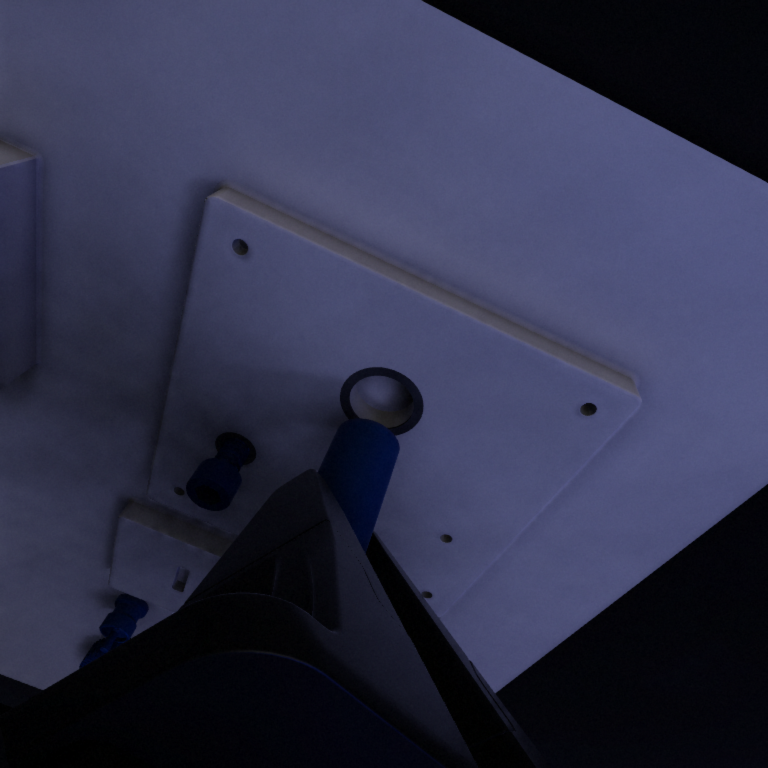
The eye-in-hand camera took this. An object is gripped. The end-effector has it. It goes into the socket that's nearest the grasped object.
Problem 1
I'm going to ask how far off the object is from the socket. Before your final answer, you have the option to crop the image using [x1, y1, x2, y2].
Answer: [290, 310, 520, 540]
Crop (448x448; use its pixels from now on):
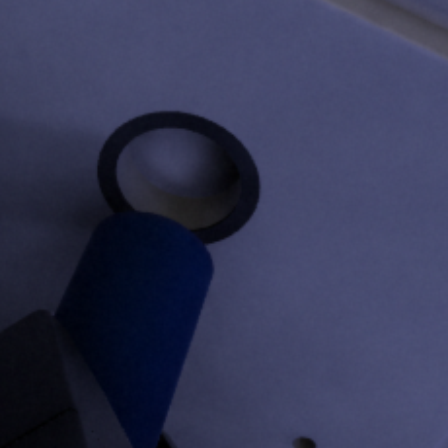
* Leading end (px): [152, 254]
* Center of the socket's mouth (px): [177, 181]
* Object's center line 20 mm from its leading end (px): [101, 383]
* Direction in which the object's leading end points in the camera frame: [0.26, -0.64, 0.72]
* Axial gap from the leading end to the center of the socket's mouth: 11.8 mm
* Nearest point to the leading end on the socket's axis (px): [160, 236]
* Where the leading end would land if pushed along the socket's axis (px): [169, 199]
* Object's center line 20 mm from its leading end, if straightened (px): [116, 370]
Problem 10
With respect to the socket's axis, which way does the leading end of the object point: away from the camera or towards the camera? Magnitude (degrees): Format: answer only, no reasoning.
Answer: Towards, 8.4°
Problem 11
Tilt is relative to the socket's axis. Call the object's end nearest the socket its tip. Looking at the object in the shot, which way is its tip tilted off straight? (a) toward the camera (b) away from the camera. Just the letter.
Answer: a
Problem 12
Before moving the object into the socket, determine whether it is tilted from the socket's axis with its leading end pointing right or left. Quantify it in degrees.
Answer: Right, 3.5°
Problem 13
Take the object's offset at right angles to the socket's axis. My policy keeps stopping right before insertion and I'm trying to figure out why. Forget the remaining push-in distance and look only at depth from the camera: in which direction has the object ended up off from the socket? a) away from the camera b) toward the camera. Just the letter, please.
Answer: a
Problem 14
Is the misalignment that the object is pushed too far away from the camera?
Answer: Yes
